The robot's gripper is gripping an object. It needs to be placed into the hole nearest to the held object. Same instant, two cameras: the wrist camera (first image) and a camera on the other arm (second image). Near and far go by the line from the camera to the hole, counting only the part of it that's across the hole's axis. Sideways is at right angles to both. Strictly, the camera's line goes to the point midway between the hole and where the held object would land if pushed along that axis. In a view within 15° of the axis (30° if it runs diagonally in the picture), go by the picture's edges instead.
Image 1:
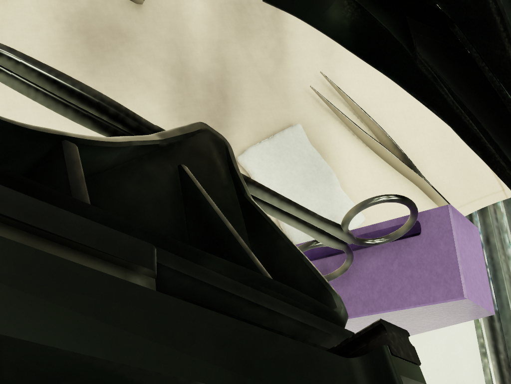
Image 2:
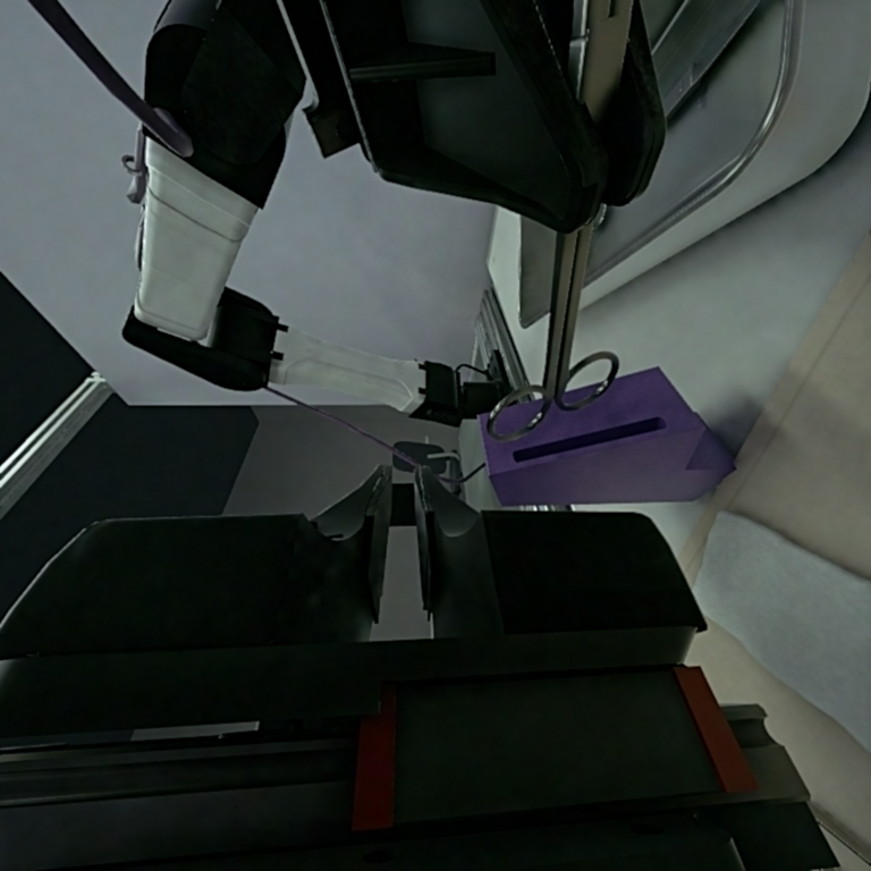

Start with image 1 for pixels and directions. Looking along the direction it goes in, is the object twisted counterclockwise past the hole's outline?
Yes.
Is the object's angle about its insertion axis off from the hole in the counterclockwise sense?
Yes.
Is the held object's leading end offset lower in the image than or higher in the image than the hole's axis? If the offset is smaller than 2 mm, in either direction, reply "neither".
neither
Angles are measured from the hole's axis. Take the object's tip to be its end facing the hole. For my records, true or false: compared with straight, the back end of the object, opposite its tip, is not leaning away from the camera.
False
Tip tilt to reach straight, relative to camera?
8° away from the camera.
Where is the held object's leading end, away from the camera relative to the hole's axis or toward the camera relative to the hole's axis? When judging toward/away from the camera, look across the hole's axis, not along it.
Toward
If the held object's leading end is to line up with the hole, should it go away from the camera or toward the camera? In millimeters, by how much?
14.6 mm away
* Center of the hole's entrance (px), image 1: [351, 244]
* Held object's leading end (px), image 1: [370, 254]
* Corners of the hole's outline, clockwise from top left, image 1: [290, 252], [419, 219], [422, 234], [290, 266]
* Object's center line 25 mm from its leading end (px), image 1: [331, 234]
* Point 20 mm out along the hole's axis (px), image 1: [326, 231]
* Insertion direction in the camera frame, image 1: [0.60, 0.32, 0.73]
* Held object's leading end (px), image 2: [550, 420]
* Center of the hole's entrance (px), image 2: [585, 440]
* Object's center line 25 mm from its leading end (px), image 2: [555, 382]
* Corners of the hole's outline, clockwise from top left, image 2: [511, 451], [661, 415], [669, 427], [514, 463]
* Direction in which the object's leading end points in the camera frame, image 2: [0.22, 0.54, 0.81]
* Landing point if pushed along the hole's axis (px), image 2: [551, 431]
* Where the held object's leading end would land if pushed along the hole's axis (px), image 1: [378, 259]
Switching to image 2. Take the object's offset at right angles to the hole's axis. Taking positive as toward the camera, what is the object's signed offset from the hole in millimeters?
-5.8 mm
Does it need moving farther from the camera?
No.
